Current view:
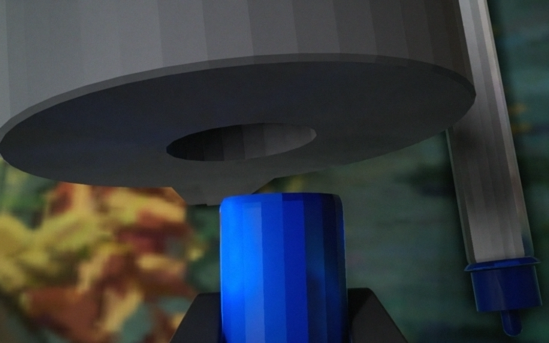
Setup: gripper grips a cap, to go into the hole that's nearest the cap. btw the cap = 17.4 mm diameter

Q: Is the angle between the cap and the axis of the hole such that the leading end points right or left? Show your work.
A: Leading end at [281, 198]
10 mm back along its center line: [283, 269]
If it were straight, that would be at [289, 268]
The difference has a component of 6.2 px left
At about 7.17 px/mm, that's 6.2 / 7.17 = 0.9 mm
Its tail end leans asin(0.9 / 10) = 5° that way, so its leading end points right
So: Right
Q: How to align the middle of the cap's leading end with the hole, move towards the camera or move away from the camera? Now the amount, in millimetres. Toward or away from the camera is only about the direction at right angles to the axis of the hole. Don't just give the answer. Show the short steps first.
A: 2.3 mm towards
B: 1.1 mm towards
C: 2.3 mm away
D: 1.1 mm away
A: Leading end at [281, 198], hole at [241, 144]
Gap along the axis ≈ 8.7 mm
Pushed straight in, it lands at [273, 138]
Its miss has a component of 1.7 px towards the camera
Scale that way ≈ 1.59 px/mm
Offset = 1.7 / 1.59 = 1.1 mm
So: D
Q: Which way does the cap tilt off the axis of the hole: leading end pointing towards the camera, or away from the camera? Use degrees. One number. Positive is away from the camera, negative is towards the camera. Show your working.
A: If it were straight, the cap would be seen about 82° from end-on
It's seen about 85° from end-on
Its tail end leans 85 - 82 = 3° away from the camera, so its leading end points towards the camera
So: -3
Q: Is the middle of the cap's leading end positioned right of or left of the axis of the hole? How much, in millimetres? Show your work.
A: Leading end at [281, 198], hole at [241, 144]
Gap along the axis ≈ 8.7 mm
Pushed straight in, it lands at [273, 138]
Its miss has a component of 32.5 px right
Scale that way ≈ 6.89 px/mm
Offset = 32.5 / 6.89 = 4.7 mm
So: Right, 4.7 mm
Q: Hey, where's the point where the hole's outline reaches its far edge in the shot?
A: [245, 159]
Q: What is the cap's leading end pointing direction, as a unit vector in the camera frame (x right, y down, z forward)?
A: [-0.03, -0.99, 0.13]
